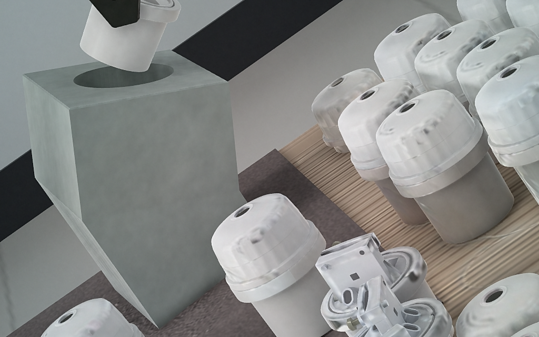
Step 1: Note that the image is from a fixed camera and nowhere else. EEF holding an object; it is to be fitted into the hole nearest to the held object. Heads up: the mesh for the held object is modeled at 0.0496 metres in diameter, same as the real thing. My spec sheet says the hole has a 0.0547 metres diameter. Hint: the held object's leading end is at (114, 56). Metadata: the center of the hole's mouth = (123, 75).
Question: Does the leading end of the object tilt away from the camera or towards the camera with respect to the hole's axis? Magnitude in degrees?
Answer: Away, 5 deg
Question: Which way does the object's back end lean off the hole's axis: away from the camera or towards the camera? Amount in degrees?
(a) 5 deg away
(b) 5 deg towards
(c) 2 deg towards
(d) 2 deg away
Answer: b
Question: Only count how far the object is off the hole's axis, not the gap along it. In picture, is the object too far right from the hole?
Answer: No
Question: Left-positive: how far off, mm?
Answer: 4.1 mm
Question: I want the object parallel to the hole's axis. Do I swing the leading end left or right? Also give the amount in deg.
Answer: Right, 25 deg
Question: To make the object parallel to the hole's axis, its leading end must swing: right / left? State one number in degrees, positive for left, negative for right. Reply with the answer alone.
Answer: -25
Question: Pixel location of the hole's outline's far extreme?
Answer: (122, 64)
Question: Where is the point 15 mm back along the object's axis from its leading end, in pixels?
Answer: (123, 31)
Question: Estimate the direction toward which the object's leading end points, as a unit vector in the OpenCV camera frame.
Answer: [-0.35, 0.89, 0.30]
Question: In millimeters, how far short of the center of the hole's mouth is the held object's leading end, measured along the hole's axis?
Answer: 10.9 mm
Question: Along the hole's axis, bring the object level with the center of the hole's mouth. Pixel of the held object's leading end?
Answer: (116, 76)
